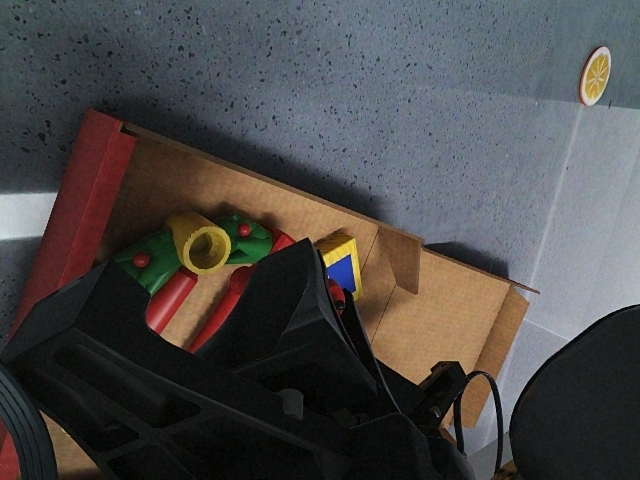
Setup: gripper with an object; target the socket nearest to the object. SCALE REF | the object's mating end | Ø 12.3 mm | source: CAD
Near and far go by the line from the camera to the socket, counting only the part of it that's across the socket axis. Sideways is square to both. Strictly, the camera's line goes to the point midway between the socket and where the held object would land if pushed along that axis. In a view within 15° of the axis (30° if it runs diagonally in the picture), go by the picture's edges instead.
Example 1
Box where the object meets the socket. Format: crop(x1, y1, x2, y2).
crop(160, 190, 280, 310)
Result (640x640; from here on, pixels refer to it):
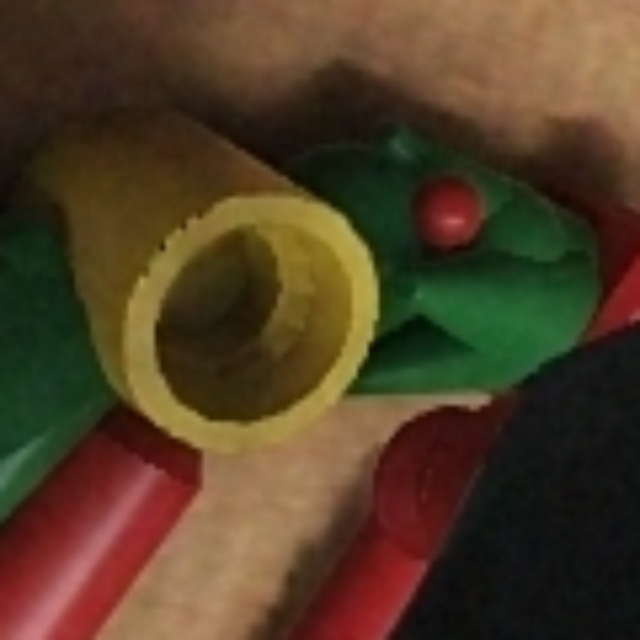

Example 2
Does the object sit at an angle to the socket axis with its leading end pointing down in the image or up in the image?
Down

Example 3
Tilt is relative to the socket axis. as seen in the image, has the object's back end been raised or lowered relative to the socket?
it's been raised.
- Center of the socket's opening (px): (256, 323)
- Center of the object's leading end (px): (432, 481)
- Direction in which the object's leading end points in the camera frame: [-0.70, -0.09, 0.71]
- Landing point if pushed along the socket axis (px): (246, 341)
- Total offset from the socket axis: 0.002 m
